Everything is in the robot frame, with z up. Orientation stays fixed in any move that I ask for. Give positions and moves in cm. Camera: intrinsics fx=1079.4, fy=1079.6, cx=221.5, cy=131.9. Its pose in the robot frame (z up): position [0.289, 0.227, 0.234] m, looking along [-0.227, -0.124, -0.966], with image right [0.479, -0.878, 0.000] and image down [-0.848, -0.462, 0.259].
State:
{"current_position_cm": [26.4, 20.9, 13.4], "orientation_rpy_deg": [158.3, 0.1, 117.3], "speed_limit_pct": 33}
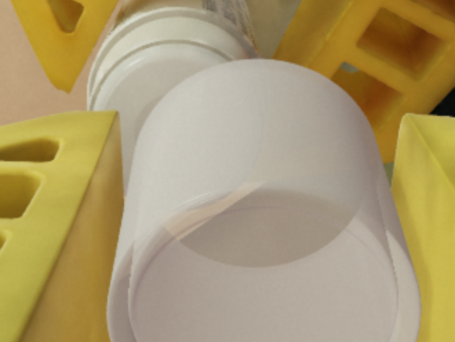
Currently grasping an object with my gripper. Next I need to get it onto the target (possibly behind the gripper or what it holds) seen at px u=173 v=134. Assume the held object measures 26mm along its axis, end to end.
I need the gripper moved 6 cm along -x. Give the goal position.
[20.4, 20.9, 13.4]
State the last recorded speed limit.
33%
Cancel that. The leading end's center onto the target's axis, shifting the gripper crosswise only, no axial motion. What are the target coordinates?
[25.9, 21.7, 13.4]
